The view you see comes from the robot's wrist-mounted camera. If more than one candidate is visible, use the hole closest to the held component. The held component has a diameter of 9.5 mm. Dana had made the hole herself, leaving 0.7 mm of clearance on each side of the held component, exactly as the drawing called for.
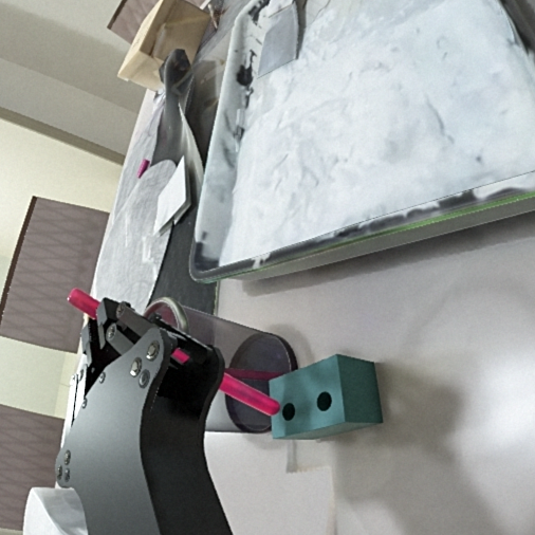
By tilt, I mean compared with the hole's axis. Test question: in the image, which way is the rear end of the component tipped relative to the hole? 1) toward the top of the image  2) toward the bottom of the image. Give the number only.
1
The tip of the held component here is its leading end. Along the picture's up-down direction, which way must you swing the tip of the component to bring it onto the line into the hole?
Upward
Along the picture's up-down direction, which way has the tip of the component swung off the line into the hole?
Downward
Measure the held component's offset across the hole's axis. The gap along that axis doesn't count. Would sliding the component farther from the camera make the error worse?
Yes
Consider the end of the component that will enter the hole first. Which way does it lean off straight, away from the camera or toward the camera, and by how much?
Toward the camera, 8°
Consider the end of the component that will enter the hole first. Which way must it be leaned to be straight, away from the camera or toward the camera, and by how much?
Away from the camera, 8°
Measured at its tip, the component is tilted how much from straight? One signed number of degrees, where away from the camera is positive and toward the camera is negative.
-8°
